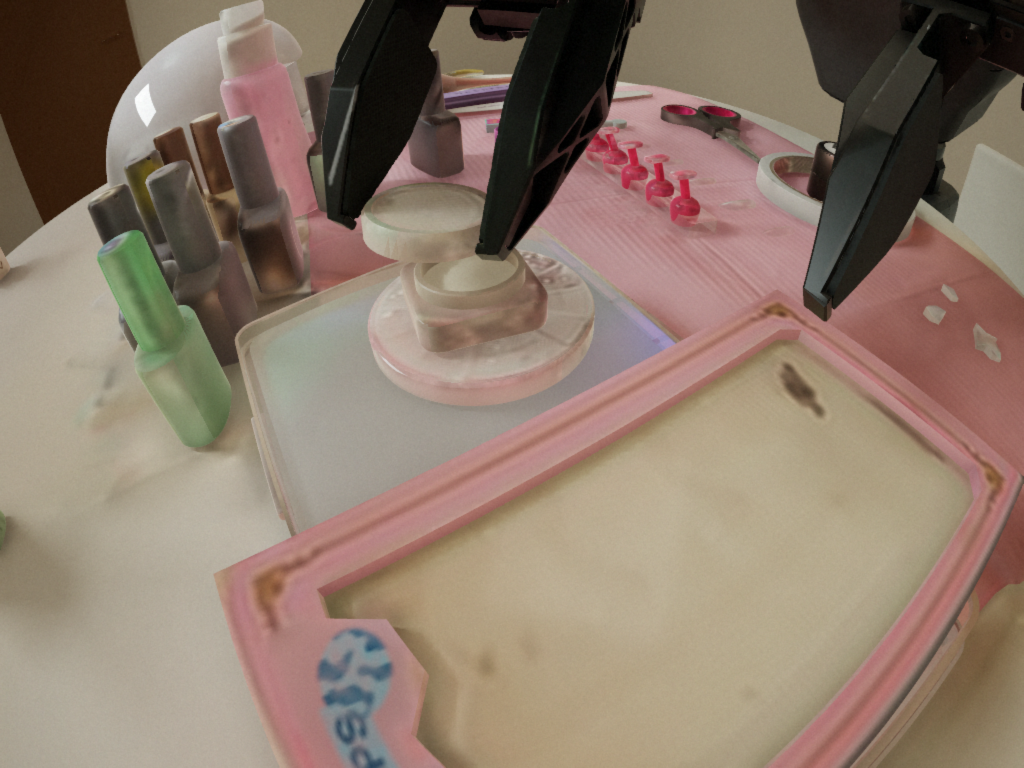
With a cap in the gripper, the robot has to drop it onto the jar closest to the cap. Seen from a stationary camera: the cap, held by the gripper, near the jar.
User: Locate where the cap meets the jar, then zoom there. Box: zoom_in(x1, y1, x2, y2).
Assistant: zoom_in(270, 80, 560, 370)
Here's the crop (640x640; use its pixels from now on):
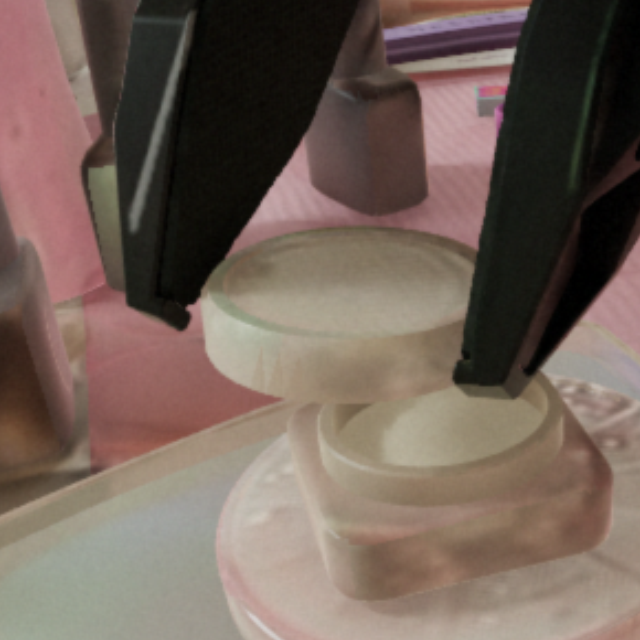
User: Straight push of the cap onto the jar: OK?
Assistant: No. Tilt the cap's back end 6° to the left, pivoting on its leading end. Shift the cap 7.7 mm to the right and 3.1 mm toward the viewer. Then slide it straight on.
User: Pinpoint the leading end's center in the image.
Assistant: (354, 333)
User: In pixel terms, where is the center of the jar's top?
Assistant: (438, 408)
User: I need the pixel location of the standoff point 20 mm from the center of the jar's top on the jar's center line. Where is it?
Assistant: (419, 235)
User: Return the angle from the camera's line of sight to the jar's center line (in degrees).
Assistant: 59°
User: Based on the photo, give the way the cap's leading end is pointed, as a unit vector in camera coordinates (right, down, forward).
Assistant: [-0.07, 0.73, 0.68]
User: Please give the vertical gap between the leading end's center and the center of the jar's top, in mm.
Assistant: 8.7 mm
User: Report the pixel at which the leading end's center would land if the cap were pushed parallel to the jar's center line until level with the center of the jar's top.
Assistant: (365, 403)
